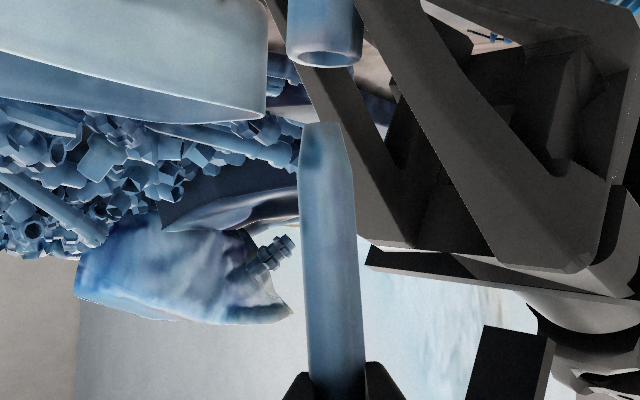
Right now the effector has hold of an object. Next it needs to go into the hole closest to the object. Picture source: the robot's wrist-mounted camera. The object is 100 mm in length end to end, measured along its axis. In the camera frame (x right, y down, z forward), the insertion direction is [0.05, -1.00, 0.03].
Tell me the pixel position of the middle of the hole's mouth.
(323, 58)

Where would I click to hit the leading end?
(320, 124)

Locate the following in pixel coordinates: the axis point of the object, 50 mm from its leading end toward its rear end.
(339, 394)

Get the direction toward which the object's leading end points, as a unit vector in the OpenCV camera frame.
[-0.07, -1.00, 0.02]

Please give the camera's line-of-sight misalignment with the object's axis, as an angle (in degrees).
82°

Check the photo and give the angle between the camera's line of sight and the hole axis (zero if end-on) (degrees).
75°

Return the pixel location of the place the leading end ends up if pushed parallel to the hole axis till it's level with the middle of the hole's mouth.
(324, 47)

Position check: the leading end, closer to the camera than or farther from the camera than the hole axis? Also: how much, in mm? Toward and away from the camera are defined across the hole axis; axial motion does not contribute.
Closer, 8 mm

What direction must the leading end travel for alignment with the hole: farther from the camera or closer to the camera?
Farther

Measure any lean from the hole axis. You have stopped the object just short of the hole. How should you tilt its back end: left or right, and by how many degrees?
Left, 7°

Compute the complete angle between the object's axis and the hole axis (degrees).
7°
